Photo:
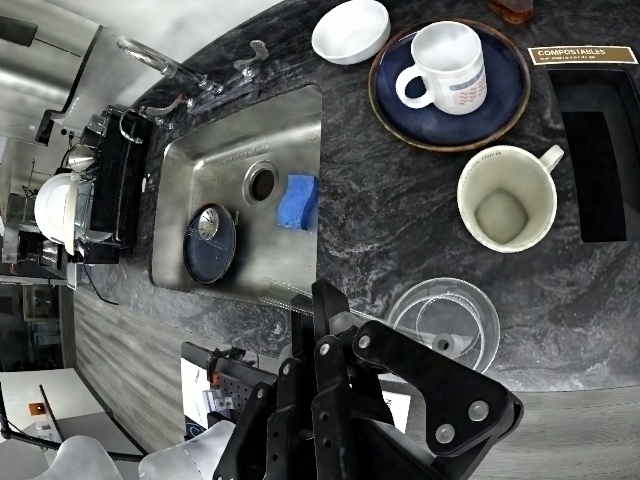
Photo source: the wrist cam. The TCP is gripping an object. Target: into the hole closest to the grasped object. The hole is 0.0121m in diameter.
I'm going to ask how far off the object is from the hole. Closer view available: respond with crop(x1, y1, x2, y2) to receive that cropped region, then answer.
crop(370, 290, 470, 390)
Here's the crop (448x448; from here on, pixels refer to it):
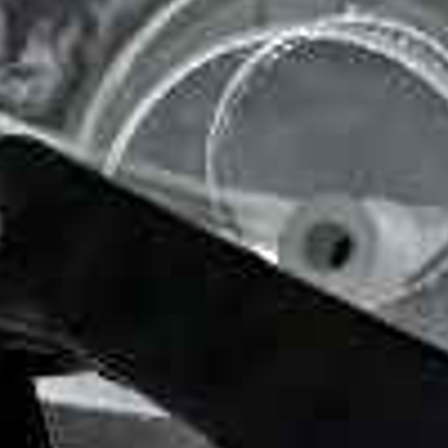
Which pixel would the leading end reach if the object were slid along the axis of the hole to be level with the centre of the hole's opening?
[289, 237]
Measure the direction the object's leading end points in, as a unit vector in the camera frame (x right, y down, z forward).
[0.62, 0.37, 0.69]
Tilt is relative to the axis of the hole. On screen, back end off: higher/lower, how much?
Lower, 3°
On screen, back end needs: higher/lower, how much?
Higher, 3°
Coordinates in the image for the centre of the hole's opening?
[327, 246]
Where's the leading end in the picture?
[266, 227]
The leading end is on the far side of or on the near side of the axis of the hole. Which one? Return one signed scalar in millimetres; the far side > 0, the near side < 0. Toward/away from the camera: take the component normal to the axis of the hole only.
9.3
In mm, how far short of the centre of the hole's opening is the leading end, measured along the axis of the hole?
Unclear from this far: probably 6 to 39 mm. A closer look would help.
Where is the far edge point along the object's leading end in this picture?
[247, 219]
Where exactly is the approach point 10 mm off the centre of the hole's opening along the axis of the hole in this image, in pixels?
[316, 241]
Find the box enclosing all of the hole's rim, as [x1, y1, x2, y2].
[302, 220, 352, 272]
